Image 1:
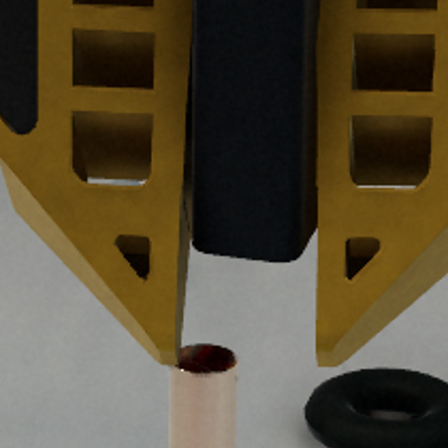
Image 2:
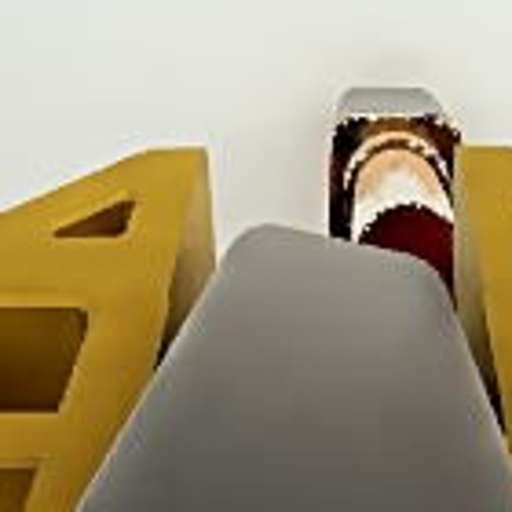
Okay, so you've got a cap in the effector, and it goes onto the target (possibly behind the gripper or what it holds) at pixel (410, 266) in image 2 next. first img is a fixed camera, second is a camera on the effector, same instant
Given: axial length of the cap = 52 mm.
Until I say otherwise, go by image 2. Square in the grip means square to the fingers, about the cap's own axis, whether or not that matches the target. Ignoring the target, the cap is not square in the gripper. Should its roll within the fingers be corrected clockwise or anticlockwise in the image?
Anticlockwise
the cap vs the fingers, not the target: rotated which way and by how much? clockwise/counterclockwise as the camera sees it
clockwise, 11°
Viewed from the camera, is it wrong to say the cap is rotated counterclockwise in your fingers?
Yes
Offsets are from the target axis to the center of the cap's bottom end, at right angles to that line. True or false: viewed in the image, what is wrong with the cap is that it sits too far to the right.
False
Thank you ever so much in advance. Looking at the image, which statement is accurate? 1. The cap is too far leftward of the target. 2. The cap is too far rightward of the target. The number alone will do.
1
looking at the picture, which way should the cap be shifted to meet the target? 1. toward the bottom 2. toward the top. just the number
2
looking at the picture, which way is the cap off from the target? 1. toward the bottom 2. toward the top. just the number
1
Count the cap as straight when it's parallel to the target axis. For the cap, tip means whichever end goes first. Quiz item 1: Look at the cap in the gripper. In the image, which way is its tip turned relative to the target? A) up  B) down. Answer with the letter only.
B
